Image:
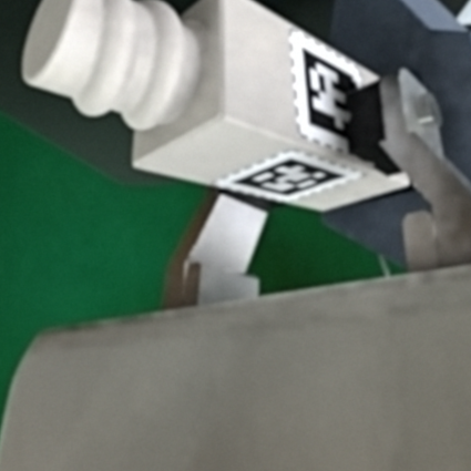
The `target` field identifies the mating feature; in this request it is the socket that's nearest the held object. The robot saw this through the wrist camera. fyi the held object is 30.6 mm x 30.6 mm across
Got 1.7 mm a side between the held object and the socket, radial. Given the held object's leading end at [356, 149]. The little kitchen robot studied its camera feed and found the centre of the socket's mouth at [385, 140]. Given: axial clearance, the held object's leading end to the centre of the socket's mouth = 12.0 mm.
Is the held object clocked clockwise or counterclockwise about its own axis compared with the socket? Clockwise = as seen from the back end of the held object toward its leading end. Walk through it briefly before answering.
Across its leading end, its midline runs from [350, 103] to [363, 199]
Matched to the socket, that would run from [353, 102] to [361, 199]
So it's rolled about 3° counterclockwise
So: Counterclockwise
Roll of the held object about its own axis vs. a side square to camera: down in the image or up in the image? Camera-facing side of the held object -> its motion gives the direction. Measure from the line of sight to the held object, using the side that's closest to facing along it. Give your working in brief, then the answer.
Across its leading end, its midline runs from [350, 103] to [363, 199]
Square to the camera, that would run from [376, 101] to [337, 196]
So it's rolled about 36° up in the image
So: Up
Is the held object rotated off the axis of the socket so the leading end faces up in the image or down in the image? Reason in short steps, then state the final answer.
Leading end at [356, 149]
50 mm back along its center line: [222, 95]
If it were straight, that would be at [205, 141]
The difference has a component of 46.4 px up in the image
At about 4.5 px/mm, that's 46.4 / 4.5 = 10.3 mm
Its back end leans asin(10.3 / 50) = 12° that way, so its leading end points down in the image
So: Down
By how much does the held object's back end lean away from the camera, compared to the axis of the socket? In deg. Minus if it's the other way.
-5
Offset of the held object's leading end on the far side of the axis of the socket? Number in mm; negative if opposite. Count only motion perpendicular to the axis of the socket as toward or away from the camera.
+0.8
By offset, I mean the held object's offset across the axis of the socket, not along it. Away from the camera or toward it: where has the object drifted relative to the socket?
Away from it
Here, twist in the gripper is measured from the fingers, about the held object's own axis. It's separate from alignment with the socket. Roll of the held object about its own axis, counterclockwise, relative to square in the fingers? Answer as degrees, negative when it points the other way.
0
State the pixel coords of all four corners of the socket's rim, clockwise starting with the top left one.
[337, 106], [419, 67], [447, 182], [356, 205]
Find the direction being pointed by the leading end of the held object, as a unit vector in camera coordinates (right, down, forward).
[0.69, 0.26, 0.67]
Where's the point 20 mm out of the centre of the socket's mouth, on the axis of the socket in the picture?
[340, 136]
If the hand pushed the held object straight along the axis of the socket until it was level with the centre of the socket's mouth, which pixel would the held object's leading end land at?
[383, 150]
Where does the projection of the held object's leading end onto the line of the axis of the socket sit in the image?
[359, 138]
